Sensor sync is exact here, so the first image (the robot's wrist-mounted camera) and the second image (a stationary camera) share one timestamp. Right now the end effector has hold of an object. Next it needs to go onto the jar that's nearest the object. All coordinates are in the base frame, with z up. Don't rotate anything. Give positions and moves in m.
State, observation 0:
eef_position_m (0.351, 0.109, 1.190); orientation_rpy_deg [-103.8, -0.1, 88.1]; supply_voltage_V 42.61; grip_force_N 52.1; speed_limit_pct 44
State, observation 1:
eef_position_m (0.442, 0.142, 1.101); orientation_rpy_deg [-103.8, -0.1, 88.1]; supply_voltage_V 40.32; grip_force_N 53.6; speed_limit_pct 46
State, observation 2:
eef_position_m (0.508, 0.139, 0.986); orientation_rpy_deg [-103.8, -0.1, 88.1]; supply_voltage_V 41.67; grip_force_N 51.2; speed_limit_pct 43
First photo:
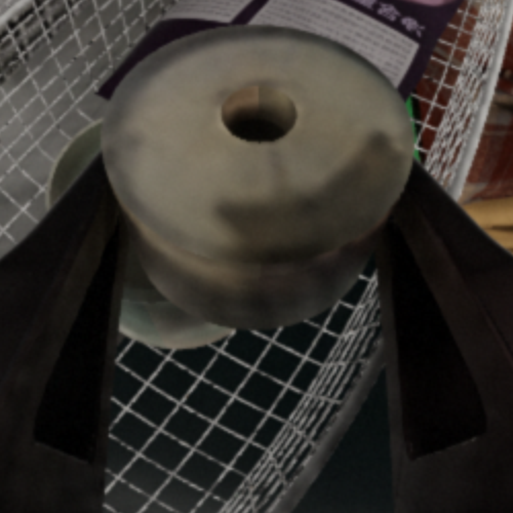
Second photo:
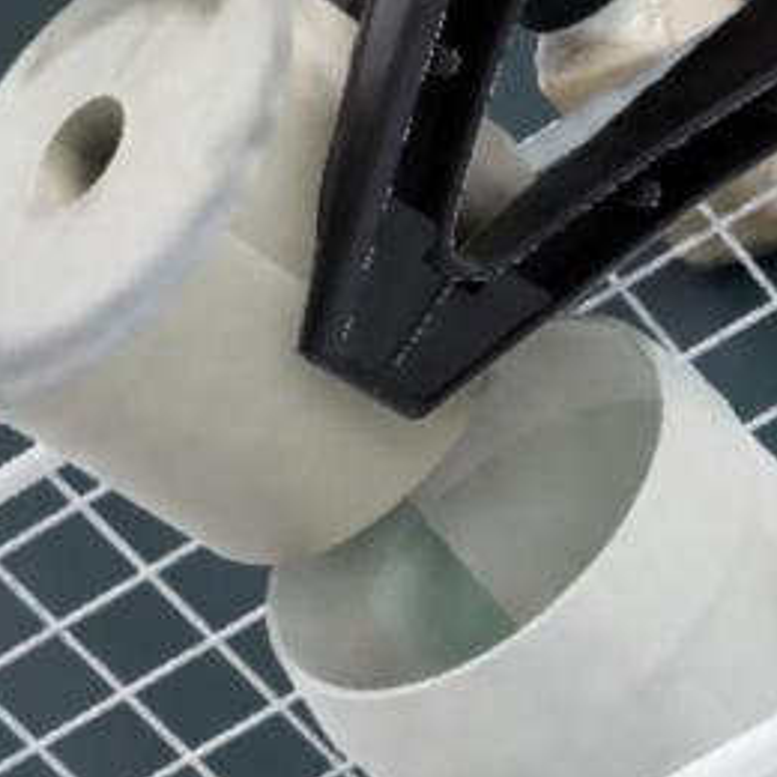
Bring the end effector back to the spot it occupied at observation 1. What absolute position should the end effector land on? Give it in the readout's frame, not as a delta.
(0.442, 0.142, 1.101)
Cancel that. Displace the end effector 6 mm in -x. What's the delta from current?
(-0.006, 0.000, 0.000)
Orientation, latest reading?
[-103.8, -0.1, 88.1]
